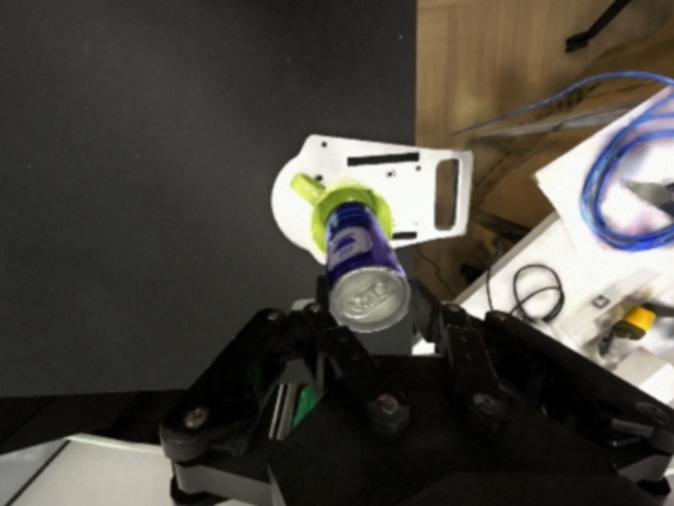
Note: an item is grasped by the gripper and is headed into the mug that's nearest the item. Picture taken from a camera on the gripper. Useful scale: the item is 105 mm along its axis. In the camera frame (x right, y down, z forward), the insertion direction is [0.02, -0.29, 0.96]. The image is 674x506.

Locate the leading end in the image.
(351, 226)
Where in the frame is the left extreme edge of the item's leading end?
(324, 226)
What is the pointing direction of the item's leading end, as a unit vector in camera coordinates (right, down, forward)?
[-0.03, -0.47, 0.88]
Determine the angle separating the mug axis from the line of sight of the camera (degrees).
15.3
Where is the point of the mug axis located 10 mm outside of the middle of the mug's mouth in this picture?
(352, 229)
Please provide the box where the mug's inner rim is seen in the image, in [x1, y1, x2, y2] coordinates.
[312, 187, 391, 263]
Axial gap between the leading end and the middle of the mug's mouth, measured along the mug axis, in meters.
Can't tell exactly from this far: about 0.000 to 0.027 m. A closer look would settle it.
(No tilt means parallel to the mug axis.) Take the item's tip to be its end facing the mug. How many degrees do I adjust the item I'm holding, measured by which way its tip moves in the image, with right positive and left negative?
3.1°
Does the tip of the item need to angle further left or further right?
Further right
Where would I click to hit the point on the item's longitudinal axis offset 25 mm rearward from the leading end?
(354, 238)
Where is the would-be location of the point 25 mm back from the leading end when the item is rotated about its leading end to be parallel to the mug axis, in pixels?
(353, 233)
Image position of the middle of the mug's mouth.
(351, 227)
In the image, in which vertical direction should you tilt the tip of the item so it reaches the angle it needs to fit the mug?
Down
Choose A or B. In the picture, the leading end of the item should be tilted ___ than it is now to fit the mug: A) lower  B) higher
A
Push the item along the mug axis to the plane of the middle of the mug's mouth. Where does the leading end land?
(351, 223)
